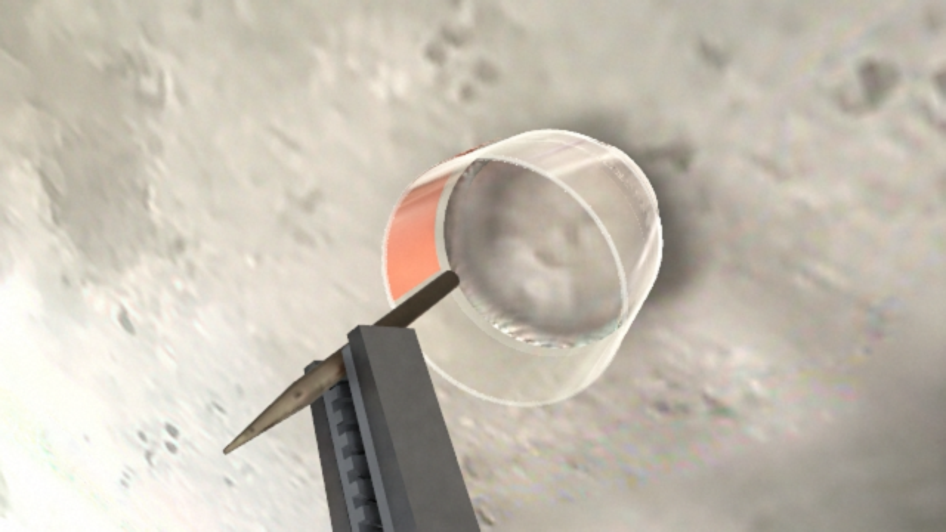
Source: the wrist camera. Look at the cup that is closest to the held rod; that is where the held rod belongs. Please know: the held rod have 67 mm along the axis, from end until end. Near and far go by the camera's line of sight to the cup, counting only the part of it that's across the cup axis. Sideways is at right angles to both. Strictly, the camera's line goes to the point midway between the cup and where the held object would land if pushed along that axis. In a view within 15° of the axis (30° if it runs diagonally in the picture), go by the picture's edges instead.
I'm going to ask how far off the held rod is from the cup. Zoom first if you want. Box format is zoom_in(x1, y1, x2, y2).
zoom_in(240, 22, 750, 532)
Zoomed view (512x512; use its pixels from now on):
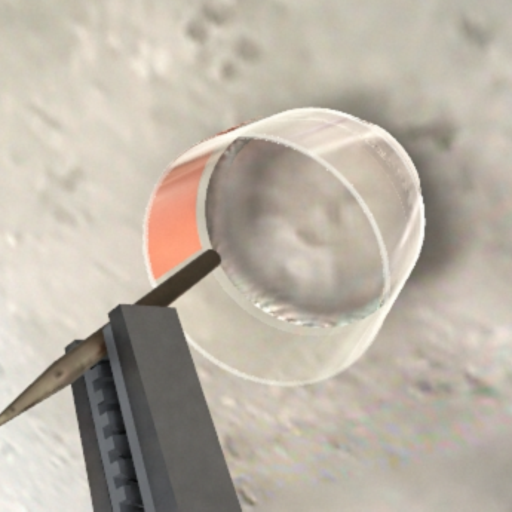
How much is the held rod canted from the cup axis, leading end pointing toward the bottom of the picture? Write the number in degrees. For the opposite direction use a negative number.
-1
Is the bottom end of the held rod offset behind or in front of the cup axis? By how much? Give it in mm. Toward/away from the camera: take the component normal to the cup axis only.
Behind, 6 mm
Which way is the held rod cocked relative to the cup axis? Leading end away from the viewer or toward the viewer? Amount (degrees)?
0 deg
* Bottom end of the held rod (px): [212, 257]
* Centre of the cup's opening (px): [254, 267]
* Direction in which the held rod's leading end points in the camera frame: [0.44, -0.34, 0.83]
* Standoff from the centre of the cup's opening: 2 mm
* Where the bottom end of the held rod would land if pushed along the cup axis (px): [216, 255]
